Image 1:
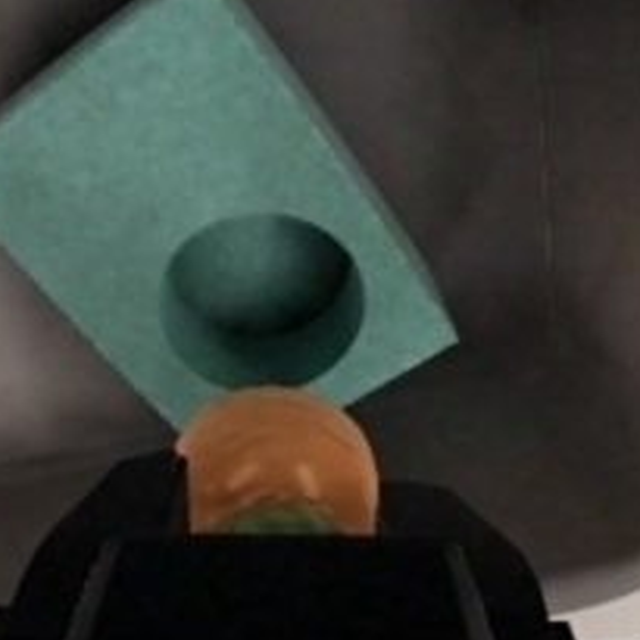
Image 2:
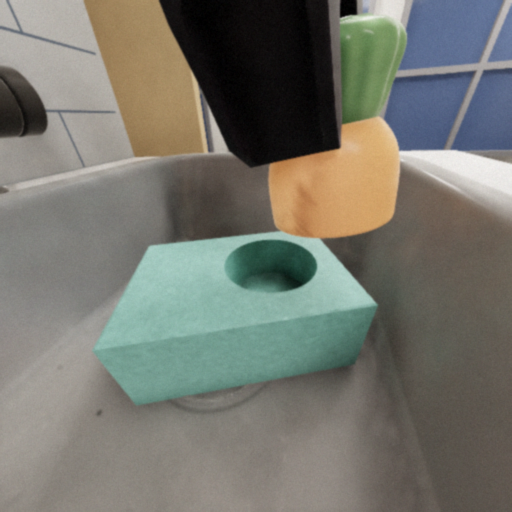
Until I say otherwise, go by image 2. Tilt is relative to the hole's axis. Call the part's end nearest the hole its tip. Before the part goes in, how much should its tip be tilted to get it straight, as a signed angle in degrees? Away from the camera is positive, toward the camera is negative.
+2°
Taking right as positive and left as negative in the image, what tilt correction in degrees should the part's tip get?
-9°
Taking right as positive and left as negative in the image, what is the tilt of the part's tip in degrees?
9°
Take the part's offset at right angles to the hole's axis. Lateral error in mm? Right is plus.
21 mm
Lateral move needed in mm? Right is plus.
-21 mm
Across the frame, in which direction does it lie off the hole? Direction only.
right
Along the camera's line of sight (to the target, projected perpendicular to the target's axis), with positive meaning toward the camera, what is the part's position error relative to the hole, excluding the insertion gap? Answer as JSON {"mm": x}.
{"mm": 5}
